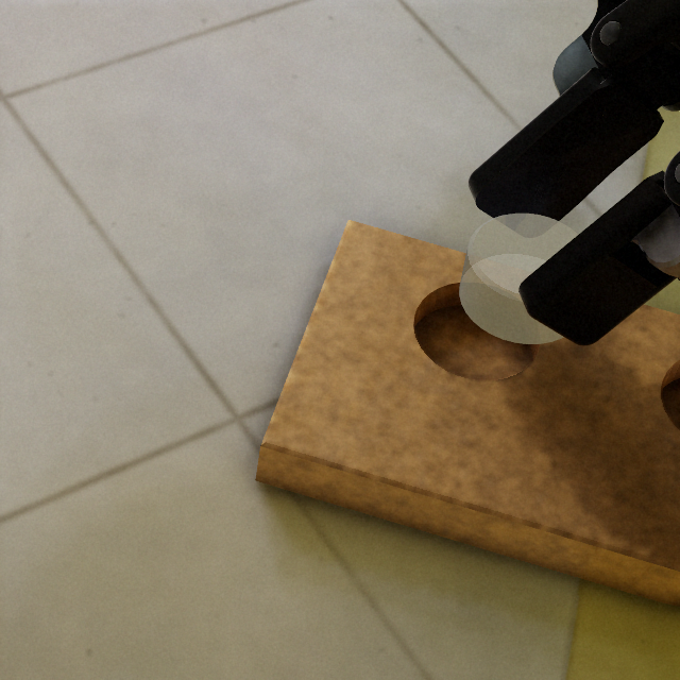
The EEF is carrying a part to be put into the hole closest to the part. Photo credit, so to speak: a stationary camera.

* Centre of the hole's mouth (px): [477, 330]
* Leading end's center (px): [521, 298]
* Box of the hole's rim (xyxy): [414, 282, 540, 380]
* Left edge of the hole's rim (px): [415, 312]
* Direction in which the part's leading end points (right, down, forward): [-0.10, 0.68, 0.72]
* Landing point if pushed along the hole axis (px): [513, 326]
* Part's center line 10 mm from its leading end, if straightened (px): [531, 266]

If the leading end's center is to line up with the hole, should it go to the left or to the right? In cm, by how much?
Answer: Left, 0.73 cm

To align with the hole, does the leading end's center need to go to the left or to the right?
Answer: Left

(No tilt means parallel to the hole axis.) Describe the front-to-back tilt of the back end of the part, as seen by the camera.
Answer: Leaning away from the camera

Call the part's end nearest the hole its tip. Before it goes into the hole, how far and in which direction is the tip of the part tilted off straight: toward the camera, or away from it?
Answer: 3.0° toward the camera

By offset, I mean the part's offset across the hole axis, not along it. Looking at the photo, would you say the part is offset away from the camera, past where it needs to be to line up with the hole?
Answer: Yes

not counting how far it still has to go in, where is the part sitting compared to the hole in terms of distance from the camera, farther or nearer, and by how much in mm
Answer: farther, 3.9 mm

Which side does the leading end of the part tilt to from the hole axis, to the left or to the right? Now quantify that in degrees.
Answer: Right, 2.0°
